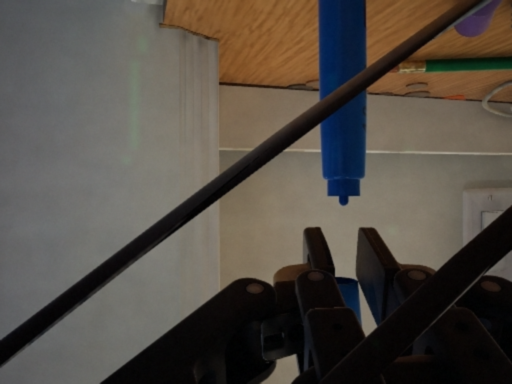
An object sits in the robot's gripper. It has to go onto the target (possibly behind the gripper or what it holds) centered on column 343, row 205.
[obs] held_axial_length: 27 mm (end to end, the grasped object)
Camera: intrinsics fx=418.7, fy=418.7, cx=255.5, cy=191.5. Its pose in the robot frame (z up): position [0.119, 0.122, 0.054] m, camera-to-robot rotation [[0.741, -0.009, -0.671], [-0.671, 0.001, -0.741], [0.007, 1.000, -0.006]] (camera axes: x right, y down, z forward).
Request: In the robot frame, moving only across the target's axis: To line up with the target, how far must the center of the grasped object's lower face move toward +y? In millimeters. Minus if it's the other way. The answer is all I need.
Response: +2.2
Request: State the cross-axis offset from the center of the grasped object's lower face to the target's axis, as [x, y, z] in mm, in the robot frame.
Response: [3.6, 2.2, 0.0]
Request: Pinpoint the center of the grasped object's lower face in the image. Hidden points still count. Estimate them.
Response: [339, 280]
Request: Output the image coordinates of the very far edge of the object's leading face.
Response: [339, 276]
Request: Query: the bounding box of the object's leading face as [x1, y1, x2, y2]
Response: [320, 276, 358, 284]
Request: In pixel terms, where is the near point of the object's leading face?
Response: [339, 284]
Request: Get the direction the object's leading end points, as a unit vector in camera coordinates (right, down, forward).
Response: [-0.01, -1.00, 0.00]
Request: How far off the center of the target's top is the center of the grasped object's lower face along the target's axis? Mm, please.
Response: 29.6 mm
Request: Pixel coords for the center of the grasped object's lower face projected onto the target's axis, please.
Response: [344, 282]
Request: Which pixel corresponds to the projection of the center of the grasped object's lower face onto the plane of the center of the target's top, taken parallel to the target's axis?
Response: [338, 204]
